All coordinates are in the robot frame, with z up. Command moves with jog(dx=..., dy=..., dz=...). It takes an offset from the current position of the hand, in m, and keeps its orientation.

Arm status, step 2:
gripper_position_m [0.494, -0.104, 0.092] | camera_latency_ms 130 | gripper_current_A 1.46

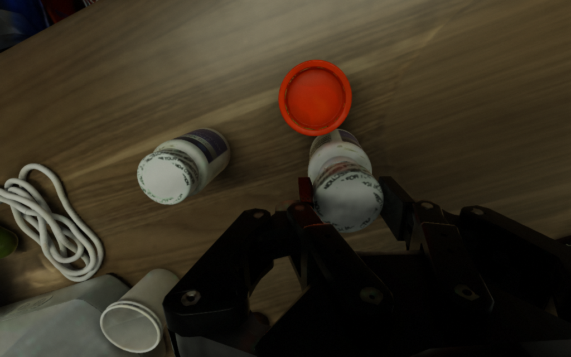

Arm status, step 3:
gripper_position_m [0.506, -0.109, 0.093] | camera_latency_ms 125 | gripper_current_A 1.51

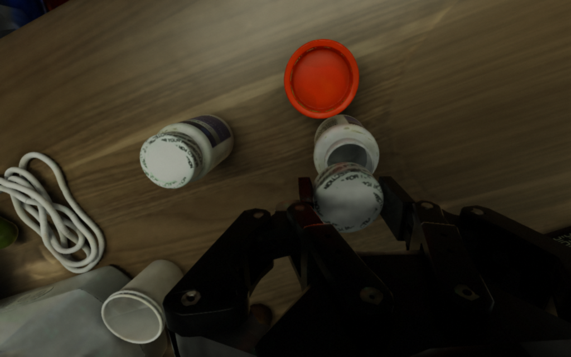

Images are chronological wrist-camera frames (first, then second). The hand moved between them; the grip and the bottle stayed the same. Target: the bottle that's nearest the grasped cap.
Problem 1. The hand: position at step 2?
[0.494, -0.104, 0.092]

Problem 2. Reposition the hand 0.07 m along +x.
jog(dx=0.070, dy=0.000, dz=0.000)
